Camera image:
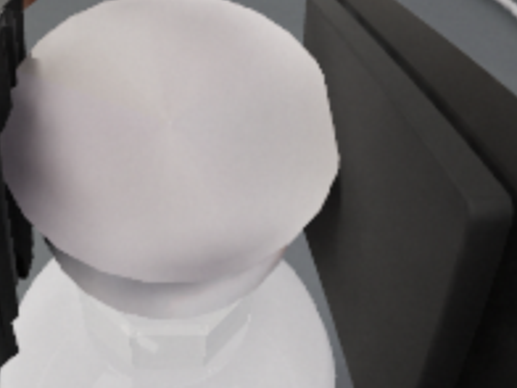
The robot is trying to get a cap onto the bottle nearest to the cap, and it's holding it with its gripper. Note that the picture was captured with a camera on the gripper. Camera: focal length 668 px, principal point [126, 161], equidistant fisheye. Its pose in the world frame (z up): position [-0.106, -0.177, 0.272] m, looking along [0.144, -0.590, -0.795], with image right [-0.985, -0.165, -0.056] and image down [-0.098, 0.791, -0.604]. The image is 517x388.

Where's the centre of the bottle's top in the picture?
[165, 253]

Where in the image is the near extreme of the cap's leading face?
[169, 320]

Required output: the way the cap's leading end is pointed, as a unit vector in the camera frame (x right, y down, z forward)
[0.05, 0.50, 0.87]

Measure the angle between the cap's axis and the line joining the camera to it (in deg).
27°

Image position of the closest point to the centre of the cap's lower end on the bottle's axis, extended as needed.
[165, 192]

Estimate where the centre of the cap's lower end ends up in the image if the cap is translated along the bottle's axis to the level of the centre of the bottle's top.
[168, 254]

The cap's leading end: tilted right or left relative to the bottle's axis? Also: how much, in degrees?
left, 1°

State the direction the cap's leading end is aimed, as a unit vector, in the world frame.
[0.03, -0.12, -0.99]

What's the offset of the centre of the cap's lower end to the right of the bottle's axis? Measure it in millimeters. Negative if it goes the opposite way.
0.4

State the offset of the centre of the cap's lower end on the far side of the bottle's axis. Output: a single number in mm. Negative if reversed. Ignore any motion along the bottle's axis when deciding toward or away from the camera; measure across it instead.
-0.1

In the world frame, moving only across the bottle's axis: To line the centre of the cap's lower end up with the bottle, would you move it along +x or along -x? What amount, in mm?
+x, 0.4 mm

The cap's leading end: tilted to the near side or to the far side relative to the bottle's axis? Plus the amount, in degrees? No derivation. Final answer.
far side, 7°

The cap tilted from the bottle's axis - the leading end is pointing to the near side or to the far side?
far side

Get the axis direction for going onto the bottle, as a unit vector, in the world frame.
[0.00, 0.00, -1.00]
